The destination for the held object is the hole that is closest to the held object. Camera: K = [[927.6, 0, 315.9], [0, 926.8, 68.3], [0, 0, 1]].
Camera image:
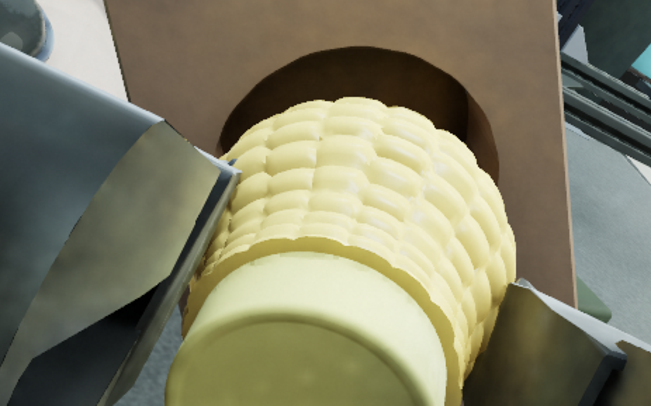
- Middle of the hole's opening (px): [355, 183]
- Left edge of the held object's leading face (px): [214, 242]
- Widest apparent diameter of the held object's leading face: 300 px
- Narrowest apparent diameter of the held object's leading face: 257 px
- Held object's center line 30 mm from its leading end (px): [310, 385]
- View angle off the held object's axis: 31 degrees
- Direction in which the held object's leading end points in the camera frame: [0.19, -0.33, 0.93]
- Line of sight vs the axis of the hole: 27 degrees
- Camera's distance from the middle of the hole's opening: 13.2 cm
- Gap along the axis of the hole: 13.7 mm
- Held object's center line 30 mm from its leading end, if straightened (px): [383, 389]
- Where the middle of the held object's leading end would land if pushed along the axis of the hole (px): [348, 184]

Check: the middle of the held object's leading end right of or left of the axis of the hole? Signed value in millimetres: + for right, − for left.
-1.1

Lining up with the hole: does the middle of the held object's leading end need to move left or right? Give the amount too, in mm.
Right, 1.1 mm

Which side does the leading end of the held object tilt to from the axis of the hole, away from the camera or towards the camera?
Away

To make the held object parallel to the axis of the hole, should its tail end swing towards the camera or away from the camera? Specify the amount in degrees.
Away, 3 degrees

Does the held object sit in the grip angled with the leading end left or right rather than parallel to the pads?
Right
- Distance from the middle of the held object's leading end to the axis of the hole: 1.1 mm
